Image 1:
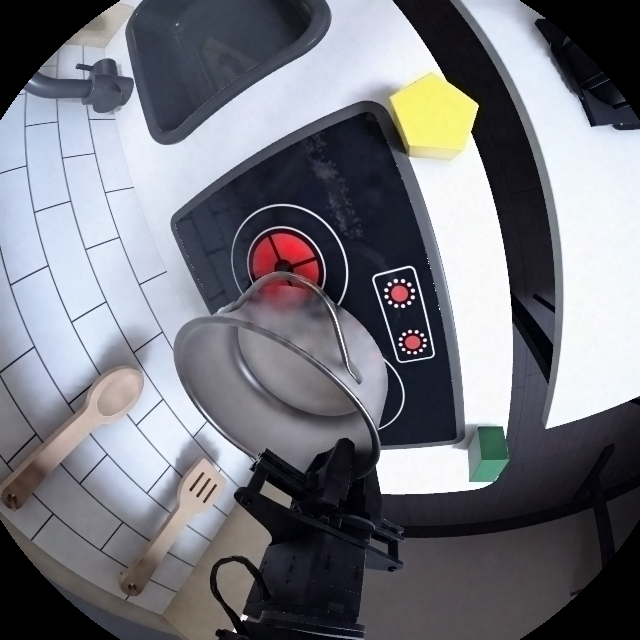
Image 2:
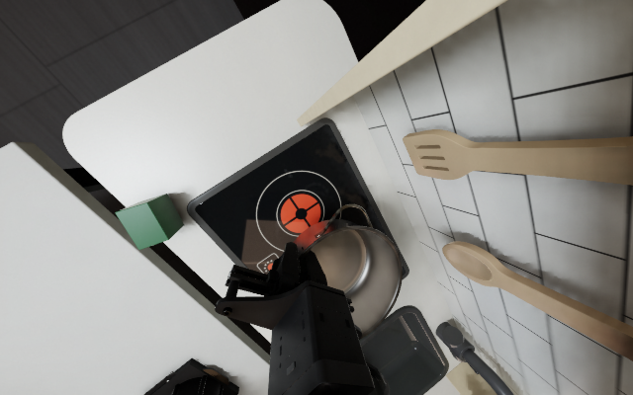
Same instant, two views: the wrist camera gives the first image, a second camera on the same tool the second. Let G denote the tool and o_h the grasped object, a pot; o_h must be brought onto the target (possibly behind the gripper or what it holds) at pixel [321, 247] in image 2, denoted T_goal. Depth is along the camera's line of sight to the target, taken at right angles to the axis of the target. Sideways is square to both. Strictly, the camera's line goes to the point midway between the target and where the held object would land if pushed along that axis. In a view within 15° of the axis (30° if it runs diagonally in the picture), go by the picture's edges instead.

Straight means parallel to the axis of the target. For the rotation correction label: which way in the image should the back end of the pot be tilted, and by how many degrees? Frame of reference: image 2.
Left, 4°
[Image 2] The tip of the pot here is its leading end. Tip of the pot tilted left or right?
Left
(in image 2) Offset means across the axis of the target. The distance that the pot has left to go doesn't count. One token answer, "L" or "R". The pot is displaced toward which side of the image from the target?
L
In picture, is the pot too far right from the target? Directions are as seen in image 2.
No
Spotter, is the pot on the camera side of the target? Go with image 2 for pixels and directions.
No
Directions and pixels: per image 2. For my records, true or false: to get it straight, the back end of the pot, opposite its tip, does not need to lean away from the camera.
False
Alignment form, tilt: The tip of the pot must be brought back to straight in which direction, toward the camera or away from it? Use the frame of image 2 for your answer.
The tip must be brought back 2° toward the camera.
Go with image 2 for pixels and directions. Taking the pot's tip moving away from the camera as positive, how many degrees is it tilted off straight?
2°
